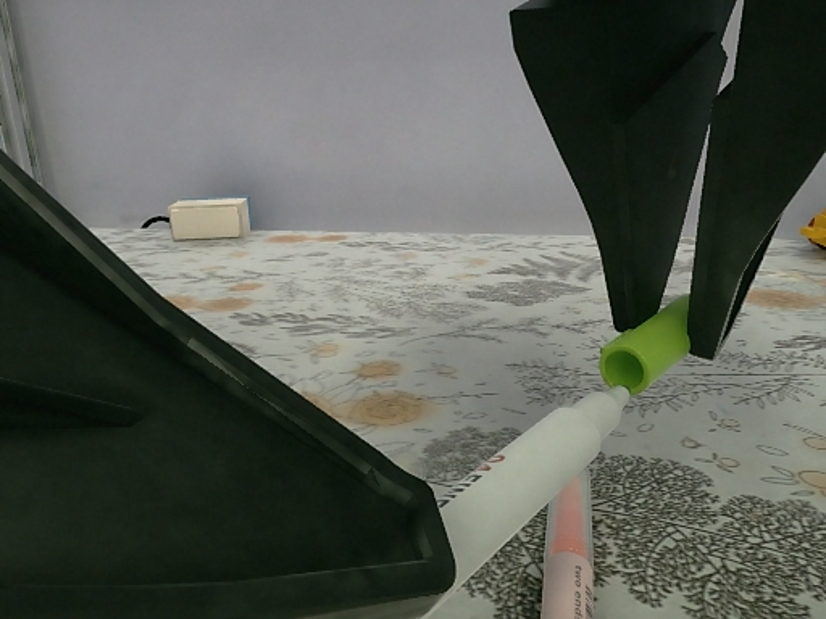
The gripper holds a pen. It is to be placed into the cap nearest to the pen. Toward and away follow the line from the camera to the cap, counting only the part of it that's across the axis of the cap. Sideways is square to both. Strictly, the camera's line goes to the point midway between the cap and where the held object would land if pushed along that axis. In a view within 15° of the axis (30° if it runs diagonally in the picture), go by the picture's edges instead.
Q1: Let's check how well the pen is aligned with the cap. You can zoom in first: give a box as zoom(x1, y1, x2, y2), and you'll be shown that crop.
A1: zoom(530, 280, 700, 450)
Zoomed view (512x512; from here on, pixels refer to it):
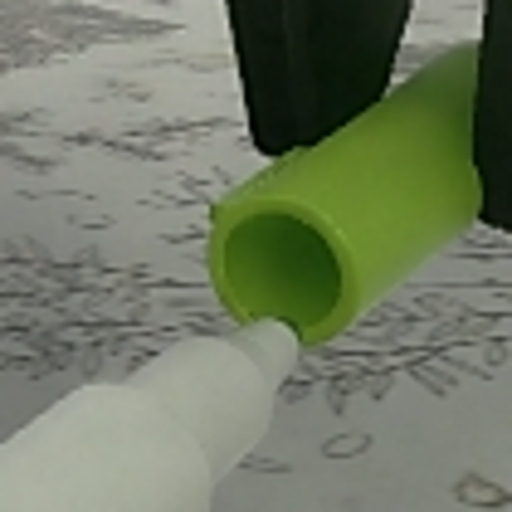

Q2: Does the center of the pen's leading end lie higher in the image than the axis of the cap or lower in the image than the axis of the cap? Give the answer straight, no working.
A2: lower

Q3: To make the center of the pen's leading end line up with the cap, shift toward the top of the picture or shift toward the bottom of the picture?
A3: up

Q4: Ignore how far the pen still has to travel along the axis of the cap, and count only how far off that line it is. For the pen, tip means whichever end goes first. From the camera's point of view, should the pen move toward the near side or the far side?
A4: Toward the far side.

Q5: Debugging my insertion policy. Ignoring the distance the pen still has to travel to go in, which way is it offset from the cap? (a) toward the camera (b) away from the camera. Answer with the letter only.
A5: a

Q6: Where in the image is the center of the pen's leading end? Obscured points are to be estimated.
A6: [295, 324]

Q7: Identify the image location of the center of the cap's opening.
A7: [280, 271]

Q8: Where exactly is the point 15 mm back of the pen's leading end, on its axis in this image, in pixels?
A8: [194, 410]

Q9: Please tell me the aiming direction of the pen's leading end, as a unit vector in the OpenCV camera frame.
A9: [0.65, -0.25, 0.72]

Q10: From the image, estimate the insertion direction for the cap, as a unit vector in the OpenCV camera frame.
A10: [0.65, -0.25, 0.72]

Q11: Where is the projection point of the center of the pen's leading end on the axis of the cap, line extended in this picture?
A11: [251, 294]

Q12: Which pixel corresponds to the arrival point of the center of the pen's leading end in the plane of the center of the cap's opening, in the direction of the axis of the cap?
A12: [324, 301]

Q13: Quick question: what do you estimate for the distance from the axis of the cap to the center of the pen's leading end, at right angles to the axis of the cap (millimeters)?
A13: 3 mm
